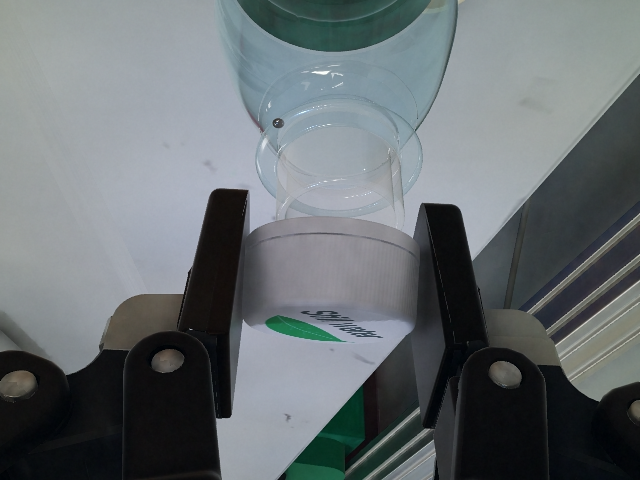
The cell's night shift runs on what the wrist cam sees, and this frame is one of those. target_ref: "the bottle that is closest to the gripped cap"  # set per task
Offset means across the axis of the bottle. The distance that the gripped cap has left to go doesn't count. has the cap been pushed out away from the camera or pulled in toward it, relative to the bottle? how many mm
pulled in toward the camera, 1.0 mm

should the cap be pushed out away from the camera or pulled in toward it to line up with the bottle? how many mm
pushed out away from the camera, 1.0 mm

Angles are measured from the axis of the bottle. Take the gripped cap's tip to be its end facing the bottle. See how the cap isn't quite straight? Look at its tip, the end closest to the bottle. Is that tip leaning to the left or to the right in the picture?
Right

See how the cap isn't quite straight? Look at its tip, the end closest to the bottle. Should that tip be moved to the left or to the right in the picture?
Left

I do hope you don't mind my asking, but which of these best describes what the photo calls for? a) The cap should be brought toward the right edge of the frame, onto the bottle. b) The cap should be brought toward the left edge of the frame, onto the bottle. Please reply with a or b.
a

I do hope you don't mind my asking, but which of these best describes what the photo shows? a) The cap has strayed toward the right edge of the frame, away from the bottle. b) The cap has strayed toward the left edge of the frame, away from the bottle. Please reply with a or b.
b

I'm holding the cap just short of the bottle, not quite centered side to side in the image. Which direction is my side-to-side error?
Leftward.

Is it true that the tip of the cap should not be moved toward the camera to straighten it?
Yes
